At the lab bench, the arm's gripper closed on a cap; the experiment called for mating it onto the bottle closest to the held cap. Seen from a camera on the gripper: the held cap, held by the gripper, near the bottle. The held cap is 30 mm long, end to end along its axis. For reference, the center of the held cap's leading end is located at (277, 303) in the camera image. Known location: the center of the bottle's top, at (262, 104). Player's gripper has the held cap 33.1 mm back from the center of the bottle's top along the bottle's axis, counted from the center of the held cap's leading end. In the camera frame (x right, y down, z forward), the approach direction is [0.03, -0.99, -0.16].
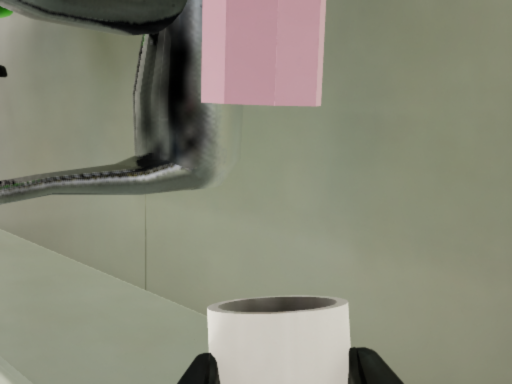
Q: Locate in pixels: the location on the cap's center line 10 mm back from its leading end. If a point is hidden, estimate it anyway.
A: (280, 364)
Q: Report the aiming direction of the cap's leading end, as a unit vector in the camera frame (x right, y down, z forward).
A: [-0.05, -1.00, 0.07]
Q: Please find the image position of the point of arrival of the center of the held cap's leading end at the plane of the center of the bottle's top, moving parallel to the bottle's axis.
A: (284, 104)
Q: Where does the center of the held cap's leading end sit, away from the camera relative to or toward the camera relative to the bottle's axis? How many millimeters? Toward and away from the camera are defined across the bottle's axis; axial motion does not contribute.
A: Unclear from this view: somewhere between 19.0 mm toward and 9.0 mm away. I'd look again from closer, or from another side.
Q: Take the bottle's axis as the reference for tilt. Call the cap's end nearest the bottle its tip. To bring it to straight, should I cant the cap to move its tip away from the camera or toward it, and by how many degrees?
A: Tip toward the camera, 12.9°
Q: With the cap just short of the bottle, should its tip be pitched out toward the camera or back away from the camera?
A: Out toward the camera
